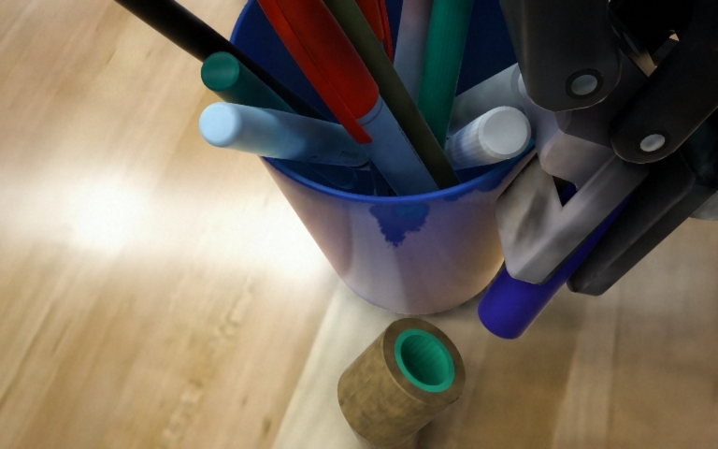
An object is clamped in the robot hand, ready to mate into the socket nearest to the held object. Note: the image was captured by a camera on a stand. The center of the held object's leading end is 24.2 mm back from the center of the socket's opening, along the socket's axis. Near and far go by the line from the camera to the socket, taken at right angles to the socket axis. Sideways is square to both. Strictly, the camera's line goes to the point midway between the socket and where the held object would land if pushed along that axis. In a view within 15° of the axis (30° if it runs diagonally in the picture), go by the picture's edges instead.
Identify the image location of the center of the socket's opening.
(424, 359)
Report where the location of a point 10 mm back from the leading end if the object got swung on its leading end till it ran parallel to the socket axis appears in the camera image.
(526, 296)
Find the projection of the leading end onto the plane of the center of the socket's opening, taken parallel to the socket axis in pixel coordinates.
(442, 368)
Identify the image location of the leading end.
(499, 319)
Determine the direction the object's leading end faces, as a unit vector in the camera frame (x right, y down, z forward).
[-0.37, 0.70, 0.62]
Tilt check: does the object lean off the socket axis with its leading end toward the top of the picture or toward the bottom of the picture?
Down
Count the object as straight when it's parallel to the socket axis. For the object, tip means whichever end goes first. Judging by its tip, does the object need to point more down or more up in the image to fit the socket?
up
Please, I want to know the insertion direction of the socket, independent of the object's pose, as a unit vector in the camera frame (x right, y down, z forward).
[-0.48, 0.59, 0.65]
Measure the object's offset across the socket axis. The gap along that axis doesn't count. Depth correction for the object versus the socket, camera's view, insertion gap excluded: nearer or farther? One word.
nearer
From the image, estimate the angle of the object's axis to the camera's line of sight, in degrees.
52
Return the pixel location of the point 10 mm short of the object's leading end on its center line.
(521, 291)
